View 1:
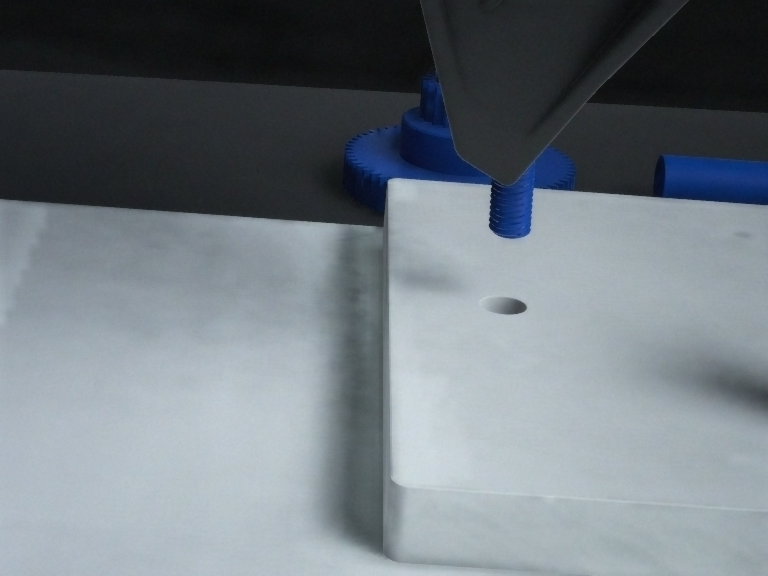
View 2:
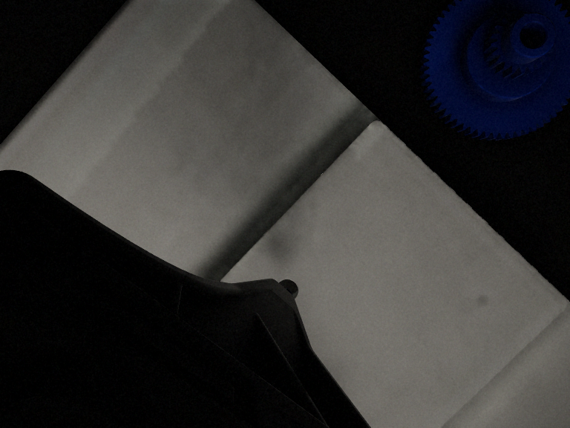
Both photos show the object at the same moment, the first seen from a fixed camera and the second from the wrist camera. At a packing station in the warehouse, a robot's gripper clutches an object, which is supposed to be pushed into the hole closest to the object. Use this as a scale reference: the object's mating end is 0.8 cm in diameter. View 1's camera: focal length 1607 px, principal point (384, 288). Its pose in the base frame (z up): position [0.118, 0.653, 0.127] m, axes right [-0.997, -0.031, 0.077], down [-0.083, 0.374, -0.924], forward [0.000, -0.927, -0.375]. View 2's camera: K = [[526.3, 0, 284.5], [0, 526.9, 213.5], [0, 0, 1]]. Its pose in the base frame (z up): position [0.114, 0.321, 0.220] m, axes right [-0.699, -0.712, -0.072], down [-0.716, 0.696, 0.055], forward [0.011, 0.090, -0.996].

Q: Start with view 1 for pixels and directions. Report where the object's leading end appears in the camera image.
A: (509, 228)
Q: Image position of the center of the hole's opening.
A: (503, 304)
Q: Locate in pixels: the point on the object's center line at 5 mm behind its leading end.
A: (511, 206)
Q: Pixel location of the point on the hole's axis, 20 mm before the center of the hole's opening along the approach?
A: (514, 208)
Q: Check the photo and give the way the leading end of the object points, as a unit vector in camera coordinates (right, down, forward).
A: [-0.01, 0.85, 0.53]
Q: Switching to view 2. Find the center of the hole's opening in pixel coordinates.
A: (287, 290)
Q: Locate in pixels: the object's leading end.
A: (283, 298)
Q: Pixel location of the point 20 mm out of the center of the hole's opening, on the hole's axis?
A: (283, 301)
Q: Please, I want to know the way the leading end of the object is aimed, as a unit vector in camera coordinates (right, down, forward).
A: [0.23, -0.13, 0.96]
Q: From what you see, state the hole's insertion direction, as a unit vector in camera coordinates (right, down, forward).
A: [0.07, -0.06, 1.00]
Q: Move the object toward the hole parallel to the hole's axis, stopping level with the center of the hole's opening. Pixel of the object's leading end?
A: (286, 289)
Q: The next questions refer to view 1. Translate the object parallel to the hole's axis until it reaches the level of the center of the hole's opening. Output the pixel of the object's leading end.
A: (501, 304)
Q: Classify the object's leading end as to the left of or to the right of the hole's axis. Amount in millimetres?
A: 0 mm
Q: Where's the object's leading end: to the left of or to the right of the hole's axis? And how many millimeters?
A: 0 mm
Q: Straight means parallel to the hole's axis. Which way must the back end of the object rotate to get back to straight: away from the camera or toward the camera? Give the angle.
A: Away from the camera, 10°
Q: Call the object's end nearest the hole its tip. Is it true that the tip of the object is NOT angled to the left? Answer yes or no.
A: yes
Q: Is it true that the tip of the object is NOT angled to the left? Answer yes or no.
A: yes
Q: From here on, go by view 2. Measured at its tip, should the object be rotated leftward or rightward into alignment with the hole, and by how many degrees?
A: Leftward, 9°
